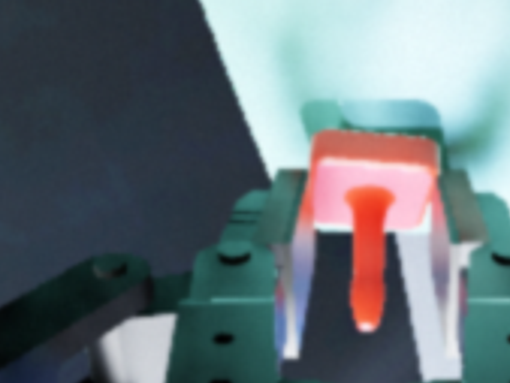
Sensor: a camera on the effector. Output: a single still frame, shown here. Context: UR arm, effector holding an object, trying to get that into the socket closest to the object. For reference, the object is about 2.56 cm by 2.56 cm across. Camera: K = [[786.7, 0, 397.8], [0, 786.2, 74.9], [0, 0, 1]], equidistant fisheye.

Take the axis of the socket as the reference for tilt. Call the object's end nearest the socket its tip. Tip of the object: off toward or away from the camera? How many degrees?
Toward, 5°
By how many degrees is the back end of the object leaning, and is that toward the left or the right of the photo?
11°, toward the right.
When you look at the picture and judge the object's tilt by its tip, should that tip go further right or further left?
The tip should go further right.
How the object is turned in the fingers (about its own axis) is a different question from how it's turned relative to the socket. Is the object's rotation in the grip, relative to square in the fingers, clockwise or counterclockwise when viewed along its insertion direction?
Clockwise
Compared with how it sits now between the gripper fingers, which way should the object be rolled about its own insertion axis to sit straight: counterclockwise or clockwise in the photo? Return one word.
counterclockwise
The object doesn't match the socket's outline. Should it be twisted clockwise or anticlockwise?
anticlockwise
